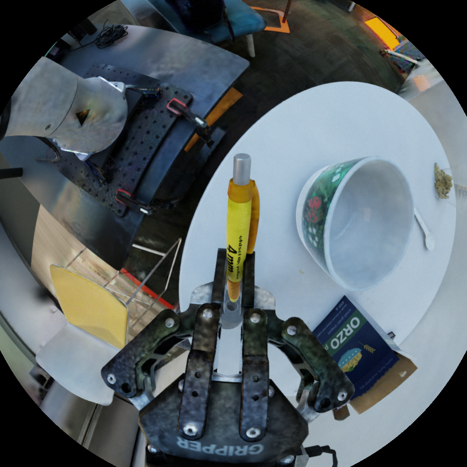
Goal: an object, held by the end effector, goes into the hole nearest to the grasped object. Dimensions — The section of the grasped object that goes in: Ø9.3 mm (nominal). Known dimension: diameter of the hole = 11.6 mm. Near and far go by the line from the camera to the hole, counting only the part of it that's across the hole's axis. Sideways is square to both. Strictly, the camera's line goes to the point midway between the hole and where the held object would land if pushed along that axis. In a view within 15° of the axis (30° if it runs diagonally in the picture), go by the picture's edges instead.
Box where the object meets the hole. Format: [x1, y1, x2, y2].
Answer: [180, 230, 280, 330]
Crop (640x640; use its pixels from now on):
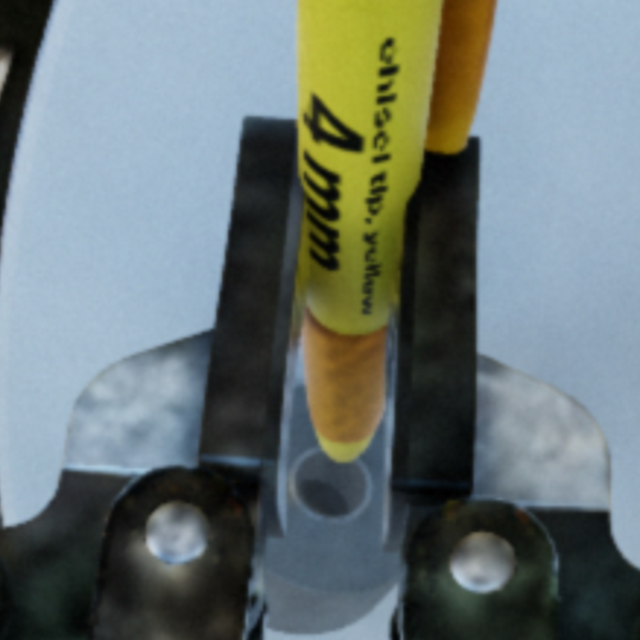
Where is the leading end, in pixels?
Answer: (343, 448)
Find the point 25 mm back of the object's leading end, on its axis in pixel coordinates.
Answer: (347, 382)
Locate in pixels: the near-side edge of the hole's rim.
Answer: (314, 512)
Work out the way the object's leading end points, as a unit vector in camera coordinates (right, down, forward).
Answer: [-0.02, 0.67, 0.74]
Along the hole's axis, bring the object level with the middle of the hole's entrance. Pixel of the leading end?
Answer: (329, 473)
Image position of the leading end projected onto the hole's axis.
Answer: (345, 458)
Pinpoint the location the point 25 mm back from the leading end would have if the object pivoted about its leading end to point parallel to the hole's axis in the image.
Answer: (384, 374)
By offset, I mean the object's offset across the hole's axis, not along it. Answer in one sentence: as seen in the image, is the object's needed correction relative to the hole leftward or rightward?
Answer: Its needed correction is rightward.
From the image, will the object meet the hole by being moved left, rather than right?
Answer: No
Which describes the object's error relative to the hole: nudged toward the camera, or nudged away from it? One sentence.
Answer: It's nudged away from the camera.
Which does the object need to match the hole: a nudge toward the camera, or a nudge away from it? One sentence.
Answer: It needs a nudge toward the camera.
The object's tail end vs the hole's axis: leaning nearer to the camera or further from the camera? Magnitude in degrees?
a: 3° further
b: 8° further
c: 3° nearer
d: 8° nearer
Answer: d
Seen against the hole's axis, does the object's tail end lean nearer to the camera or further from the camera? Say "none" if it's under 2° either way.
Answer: Nearer
